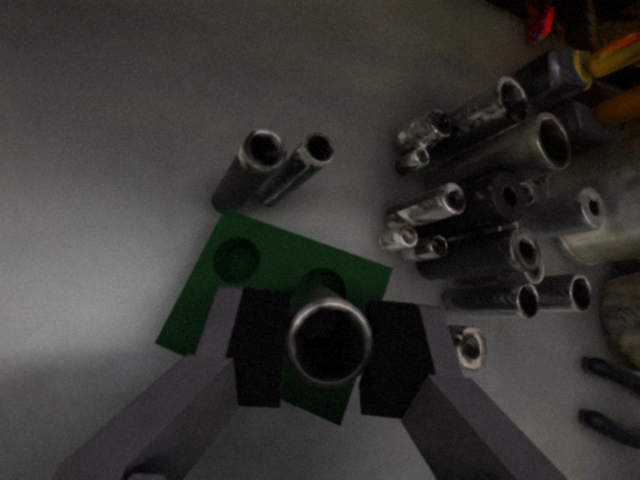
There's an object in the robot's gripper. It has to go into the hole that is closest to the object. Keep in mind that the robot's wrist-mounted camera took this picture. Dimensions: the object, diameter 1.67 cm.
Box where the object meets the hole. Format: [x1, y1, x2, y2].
[210, 170, 430, 390]
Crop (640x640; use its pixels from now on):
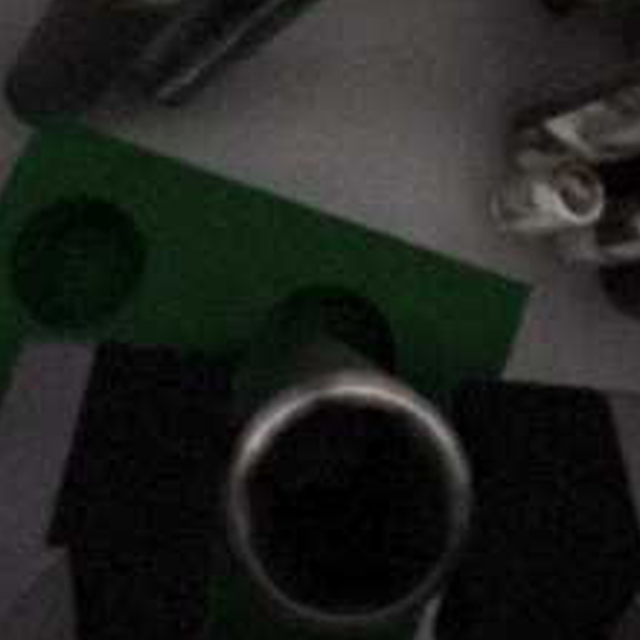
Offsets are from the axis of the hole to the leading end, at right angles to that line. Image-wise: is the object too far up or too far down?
Too far down
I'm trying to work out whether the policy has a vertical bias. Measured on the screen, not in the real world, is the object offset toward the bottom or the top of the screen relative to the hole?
Bottom
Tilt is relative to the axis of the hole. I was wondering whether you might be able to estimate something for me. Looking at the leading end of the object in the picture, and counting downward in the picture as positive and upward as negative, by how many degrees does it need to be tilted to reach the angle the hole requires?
+15.0°
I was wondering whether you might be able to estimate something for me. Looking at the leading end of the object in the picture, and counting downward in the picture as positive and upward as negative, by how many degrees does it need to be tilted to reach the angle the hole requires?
+15.0°
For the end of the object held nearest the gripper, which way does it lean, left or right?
right
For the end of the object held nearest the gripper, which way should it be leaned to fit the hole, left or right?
left
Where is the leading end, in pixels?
(299, 395)
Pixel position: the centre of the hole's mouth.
(323, 355)
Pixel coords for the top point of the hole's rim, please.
(323, 284)
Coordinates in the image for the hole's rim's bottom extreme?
(324, 429)
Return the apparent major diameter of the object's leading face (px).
135
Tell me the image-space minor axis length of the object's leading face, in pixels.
132
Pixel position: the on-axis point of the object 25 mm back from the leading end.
(312, 423)
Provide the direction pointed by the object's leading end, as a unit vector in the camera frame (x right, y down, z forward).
[-0.07, 0.08, 0.99]
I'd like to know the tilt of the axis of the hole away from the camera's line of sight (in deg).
11.1
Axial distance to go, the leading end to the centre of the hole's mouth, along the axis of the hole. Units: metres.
Unclear when looking along the axis: about 0.0000 to 0.0110 m. A side view would settle it.
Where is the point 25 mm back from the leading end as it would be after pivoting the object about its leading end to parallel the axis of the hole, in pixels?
(282, 359)
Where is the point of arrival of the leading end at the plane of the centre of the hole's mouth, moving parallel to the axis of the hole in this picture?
(301, 398)
